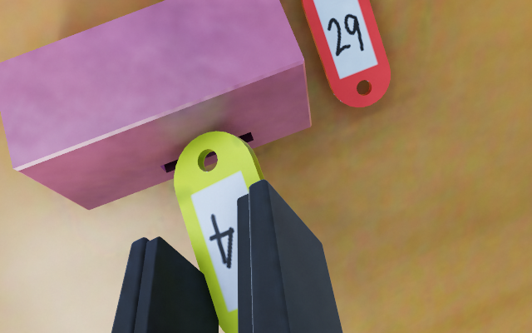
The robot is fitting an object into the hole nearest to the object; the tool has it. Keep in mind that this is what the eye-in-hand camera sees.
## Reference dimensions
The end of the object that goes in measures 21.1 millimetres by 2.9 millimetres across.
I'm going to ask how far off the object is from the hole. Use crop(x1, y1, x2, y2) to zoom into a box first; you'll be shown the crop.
crop(70, 10, 280, 220)
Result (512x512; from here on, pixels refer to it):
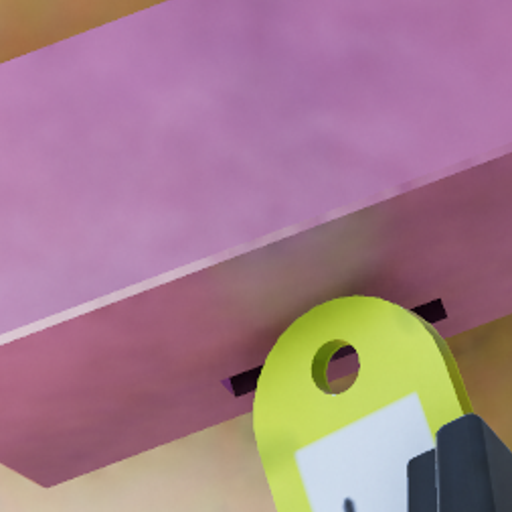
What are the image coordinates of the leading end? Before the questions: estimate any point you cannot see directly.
(322, 309)
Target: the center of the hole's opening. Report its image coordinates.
(335, 348)
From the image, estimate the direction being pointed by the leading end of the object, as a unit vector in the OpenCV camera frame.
[-0.33, -0.90, 0.29]
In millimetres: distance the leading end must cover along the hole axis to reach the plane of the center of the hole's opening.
0 mm
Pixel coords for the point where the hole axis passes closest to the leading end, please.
(336, 349)
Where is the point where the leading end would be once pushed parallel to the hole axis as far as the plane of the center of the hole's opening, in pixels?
(322, 309)
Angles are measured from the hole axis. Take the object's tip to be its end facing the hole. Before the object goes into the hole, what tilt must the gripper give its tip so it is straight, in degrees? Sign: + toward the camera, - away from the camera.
-2°
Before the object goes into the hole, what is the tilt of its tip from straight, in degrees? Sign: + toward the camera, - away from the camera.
+2°
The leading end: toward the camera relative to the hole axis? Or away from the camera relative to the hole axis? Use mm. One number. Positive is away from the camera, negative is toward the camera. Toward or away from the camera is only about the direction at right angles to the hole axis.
-11
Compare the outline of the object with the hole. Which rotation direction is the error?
Counterclockwise
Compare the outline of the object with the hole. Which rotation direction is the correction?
Clockwise
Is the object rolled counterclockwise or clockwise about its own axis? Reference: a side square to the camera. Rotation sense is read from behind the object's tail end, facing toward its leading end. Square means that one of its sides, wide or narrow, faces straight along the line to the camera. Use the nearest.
counterclockwise
